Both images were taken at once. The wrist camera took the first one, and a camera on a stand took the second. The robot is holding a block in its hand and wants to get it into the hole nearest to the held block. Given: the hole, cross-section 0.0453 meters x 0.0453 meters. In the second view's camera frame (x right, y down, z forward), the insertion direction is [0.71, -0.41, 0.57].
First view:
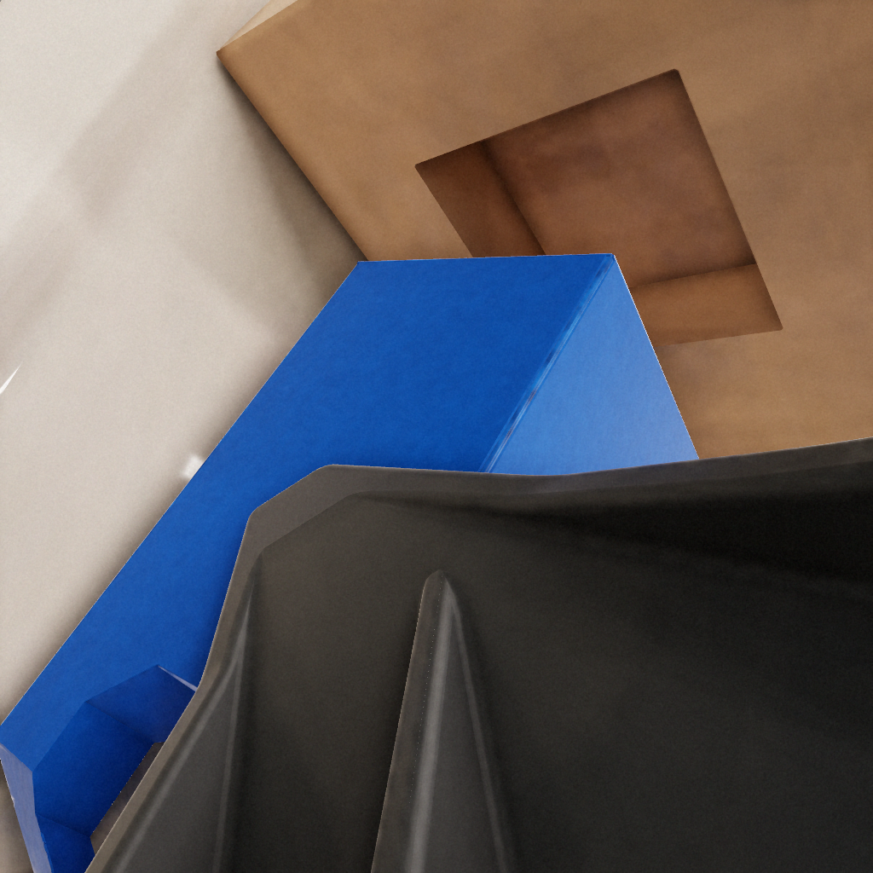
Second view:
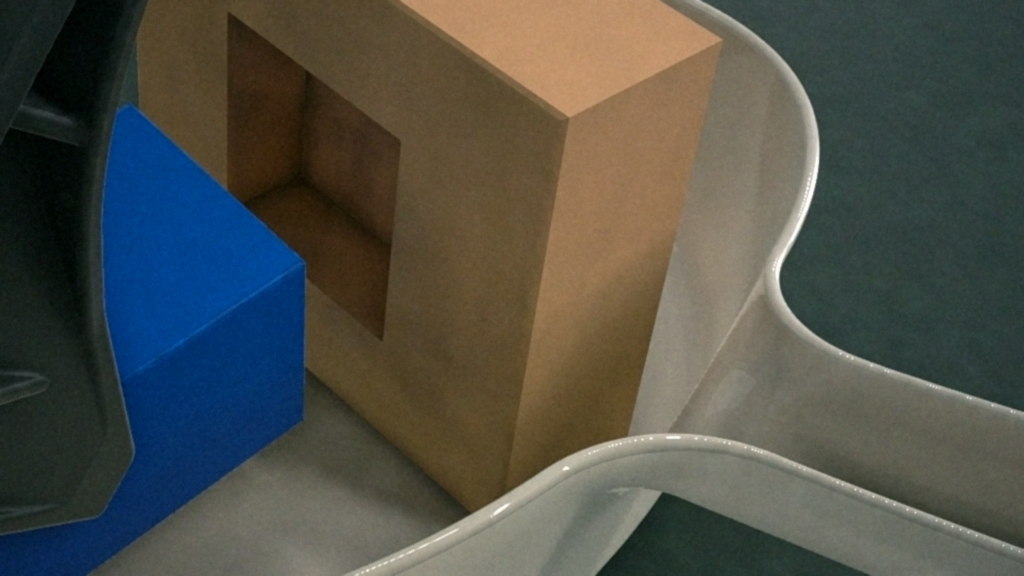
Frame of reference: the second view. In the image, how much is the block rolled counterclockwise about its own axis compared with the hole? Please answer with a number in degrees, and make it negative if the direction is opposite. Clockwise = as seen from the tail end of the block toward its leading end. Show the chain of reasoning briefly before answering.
Across its leading end, its midline runs from x=138, y=190 to x=305, y=346
Matched to the hole, that would run from x=140, y=199 to x=305, y=337
So it's rolled about 6° clockwise
Answer: -6
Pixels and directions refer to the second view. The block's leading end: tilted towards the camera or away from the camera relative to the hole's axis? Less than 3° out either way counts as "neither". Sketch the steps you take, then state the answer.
If it were straight, the block would be seen about 63° from end-on
It's seen about 68° from end-on
Its tail end leans 68 - 63 = 5° away from the camera, so its leading end points towards the camera
Answer: Towards
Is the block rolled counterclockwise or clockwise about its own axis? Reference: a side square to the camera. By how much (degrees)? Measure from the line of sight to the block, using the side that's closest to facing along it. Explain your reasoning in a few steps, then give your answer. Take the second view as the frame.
Across its leading end, its midline runs from x=138, y=190 to x=305, y=346
Square to the camera, that would run from x=146, y=154 to x=291, y=375
So it's rolled about 33° counterclockwise
Answer: 33° counterclockwise
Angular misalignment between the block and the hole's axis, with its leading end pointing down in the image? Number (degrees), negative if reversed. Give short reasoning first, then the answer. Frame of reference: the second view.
Leading end at x=219, y=265
10 mm back along its center line: x=172, y=296
If it were straight, that would be at x=170, y=290
The difference has a component of 6.2 px down in the image
At about 6.06 px/mm, that's 6.2 / 6.06 = 1.0 mm
Its tail end leans asin(1.0 / 10) = 6° that way, so its leading end points up in the image
Answer: -6
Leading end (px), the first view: x=531, y=368
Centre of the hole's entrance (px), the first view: x=594, y=245
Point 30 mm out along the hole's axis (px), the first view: x=528, y=382
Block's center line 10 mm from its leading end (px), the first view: x=501, y=418
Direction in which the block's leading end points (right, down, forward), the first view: [0.49, -0.77, 0.42]
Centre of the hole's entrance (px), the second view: x=306, y=179
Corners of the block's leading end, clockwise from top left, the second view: x=128, y=100, x=306, y=261, x=304, y=421, x=147, y=269
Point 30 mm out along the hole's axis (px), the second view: x=164, y=246
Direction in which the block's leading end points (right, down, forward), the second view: [0.70, -0.51, 0.49]
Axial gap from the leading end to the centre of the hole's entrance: 22.2 mm
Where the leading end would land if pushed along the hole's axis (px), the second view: x=321, y=215
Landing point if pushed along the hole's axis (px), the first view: x=577, y=273
